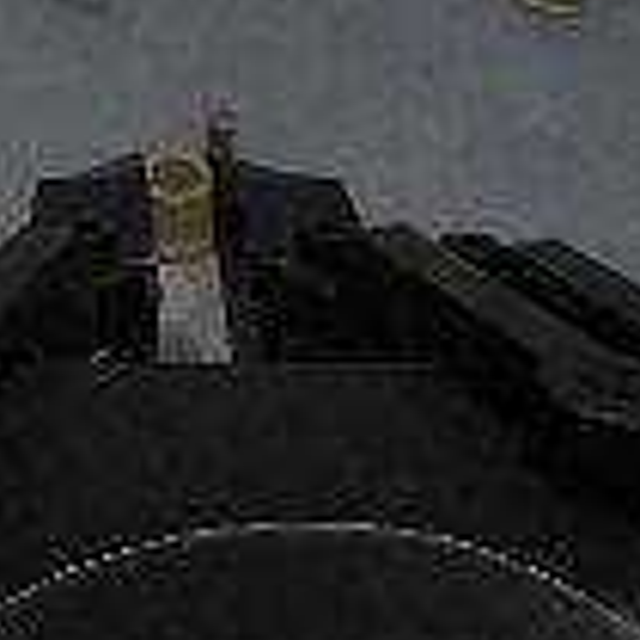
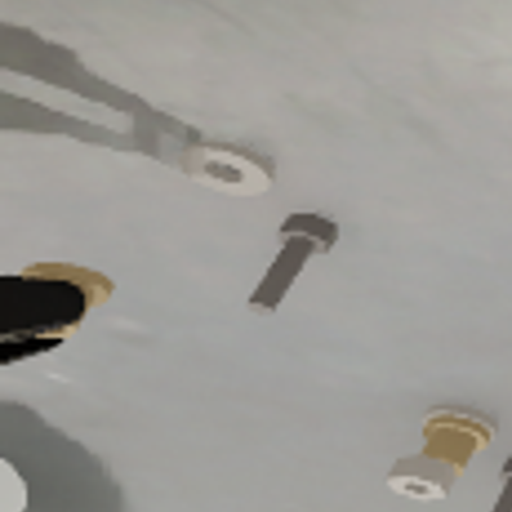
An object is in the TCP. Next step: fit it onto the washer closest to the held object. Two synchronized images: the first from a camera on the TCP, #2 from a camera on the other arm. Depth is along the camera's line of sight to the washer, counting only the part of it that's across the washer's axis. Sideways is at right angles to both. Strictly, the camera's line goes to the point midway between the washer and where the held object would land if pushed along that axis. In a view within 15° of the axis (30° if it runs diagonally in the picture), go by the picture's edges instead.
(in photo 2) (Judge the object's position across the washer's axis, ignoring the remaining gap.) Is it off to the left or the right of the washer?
left
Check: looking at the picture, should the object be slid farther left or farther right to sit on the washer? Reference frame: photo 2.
Farther right
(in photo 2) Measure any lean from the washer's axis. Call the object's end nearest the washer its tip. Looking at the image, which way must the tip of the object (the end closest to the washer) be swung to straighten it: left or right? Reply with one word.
right
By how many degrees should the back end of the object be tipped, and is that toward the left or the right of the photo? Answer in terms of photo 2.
7.0°, toward the left.
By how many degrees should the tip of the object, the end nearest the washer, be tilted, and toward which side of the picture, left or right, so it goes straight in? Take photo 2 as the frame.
7.0° to the right
